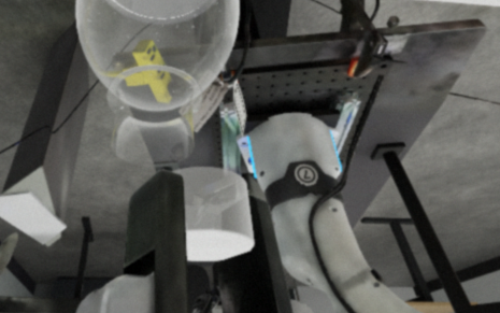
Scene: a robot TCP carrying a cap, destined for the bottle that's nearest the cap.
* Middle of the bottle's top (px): (154, 101)
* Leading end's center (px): (201, 188)
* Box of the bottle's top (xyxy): [106, 70, 202, 127]
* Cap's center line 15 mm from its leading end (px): (202, 237)
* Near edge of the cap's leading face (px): (203, 166)
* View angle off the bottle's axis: 53°
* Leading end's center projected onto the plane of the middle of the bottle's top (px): (197, 124)
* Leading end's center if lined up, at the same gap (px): (152, 168)
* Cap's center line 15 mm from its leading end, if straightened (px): (204, 237)
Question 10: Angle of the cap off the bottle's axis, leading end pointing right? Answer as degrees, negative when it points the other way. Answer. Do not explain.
2
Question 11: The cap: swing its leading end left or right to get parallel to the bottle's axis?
Left
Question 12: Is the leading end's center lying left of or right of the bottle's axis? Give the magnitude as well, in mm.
Right, 15 mm
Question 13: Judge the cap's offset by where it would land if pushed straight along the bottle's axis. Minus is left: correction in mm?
-15 mm
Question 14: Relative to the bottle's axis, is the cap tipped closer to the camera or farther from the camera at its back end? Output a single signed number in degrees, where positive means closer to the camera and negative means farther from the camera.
0
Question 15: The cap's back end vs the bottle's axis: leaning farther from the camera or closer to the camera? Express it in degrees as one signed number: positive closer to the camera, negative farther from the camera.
0
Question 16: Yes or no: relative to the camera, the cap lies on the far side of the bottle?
Yes
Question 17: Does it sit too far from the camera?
Yes.
